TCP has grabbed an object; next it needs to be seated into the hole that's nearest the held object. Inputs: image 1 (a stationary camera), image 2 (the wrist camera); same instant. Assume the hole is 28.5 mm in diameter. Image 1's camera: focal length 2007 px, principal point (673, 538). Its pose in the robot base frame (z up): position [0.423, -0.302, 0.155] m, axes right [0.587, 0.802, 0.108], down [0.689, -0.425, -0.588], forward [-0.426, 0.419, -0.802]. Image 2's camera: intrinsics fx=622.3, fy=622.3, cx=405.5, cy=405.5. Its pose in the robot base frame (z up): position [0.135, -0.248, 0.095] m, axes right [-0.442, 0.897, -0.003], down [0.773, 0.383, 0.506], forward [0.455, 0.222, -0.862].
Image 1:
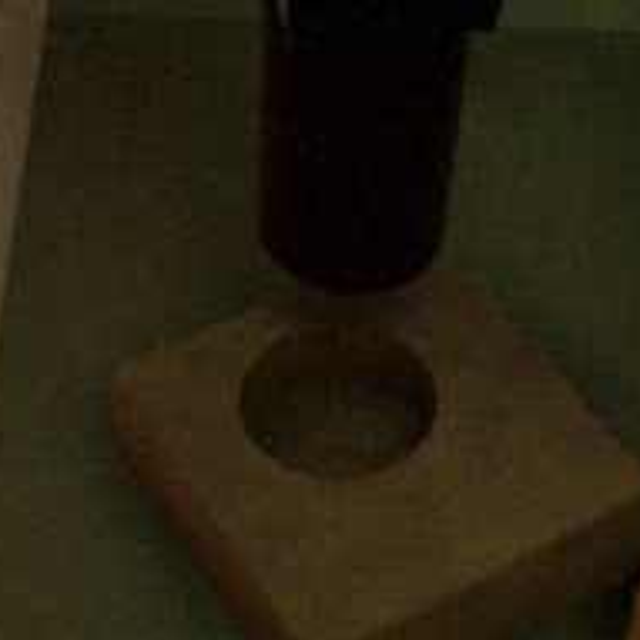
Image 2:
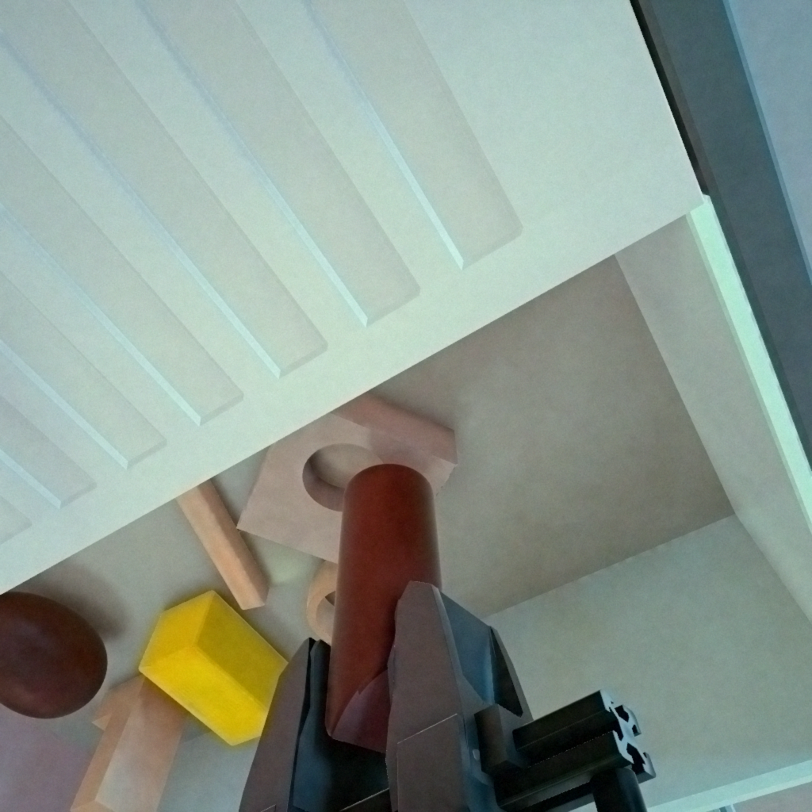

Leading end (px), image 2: (388, 497)
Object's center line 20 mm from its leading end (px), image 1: (358, 119)
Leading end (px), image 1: (350, 224)
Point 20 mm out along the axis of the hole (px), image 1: (334, 304)
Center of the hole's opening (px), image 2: (345, 478)
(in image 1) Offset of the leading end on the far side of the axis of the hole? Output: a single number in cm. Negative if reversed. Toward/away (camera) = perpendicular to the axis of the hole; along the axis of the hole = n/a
1.65
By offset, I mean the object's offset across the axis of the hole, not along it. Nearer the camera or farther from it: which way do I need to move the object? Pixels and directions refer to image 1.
Nearer the camera.
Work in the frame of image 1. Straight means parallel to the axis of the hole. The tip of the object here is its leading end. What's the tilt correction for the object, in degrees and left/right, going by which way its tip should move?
4.1° right
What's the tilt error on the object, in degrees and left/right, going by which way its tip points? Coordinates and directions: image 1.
4.1° left
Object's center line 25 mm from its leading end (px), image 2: (389, 561)
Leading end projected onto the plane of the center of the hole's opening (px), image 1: (353, 313)
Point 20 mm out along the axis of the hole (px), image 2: (339, 518)
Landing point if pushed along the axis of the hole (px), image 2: (390, 461)
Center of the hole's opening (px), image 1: (338, 399)
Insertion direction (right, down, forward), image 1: [-0.11, 0.59, 0.80]
